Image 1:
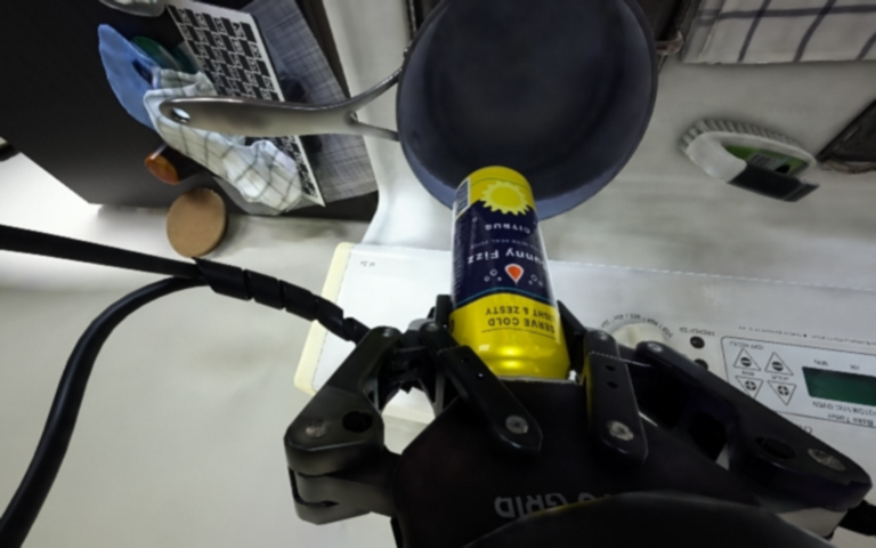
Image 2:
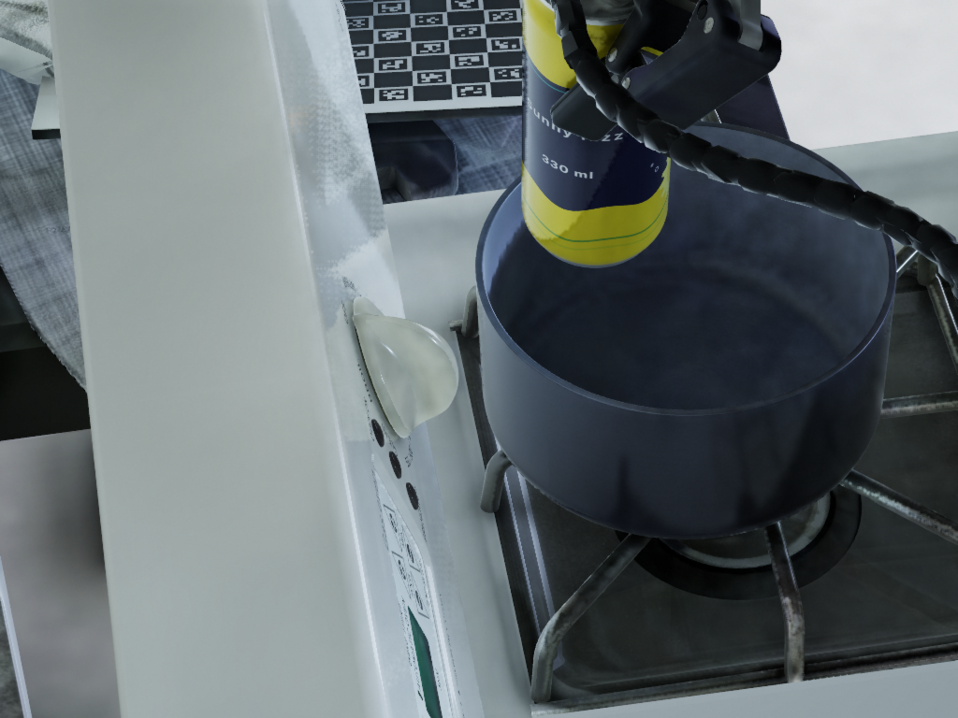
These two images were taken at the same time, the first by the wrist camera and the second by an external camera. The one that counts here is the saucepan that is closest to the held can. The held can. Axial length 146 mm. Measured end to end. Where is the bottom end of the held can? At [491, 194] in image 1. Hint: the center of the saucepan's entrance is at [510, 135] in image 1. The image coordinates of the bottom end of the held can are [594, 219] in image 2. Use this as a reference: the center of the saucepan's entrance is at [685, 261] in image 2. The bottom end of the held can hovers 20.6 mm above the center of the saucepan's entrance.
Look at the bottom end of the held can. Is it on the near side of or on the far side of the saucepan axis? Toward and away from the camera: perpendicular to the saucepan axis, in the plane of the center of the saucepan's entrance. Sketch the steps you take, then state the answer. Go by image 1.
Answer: Image 1: leading end at [491, 194], saucepan at [510, 135]
Image 2: leading end at [594, 219], saucepan at [685, 261]
Let g be the gap along the axis, d the offset away from image 1's camera, and s the offset to the right in image 1
s ≈ -8.5 mm
In image 1 it looks 40.1 mm out along the axis: 0.45 g + 0.89 d + 0.04 s = 40.1
In image 2 it looks 15.7 mm out along the axis: 0.71 g - 0.14 d - 0.69 s = 15.7
Solving: g = 20.7 mm, d = 34.9 mm
Answer: Far side
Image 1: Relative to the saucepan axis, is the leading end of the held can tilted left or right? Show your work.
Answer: Leading end at [491, 194]
50 mm back along its center line: [495, 242]
If it were straight, that would be at [484, 242]
The difference has a component of 10.5 px right
At about 1.56 px/mm, that's 10.5 / 1.56 = 6.7 mm
Its rear end leans asin(6.7 / 50) = 8° that way, so its leading end points left
Answer: Left
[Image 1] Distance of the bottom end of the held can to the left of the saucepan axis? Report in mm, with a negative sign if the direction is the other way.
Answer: 8.5
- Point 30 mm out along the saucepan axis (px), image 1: [508, 159]
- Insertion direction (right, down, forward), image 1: [0.20, -0.79, 0.58]
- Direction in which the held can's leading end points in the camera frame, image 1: [0.06, -0.80, 0.60]
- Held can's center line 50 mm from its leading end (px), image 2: [596, 137]
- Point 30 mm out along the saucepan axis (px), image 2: [686, 206]
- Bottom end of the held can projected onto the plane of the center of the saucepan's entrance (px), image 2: [594, 256]
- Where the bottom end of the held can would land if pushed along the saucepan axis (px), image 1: [493, 178]
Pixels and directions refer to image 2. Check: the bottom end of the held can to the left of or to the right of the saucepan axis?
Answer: Left
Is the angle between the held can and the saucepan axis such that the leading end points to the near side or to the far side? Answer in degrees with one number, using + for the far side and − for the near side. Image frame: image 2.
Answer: 8
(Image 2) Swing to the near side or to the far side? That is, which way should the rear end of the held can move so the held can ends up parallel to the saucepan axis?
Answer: Far side
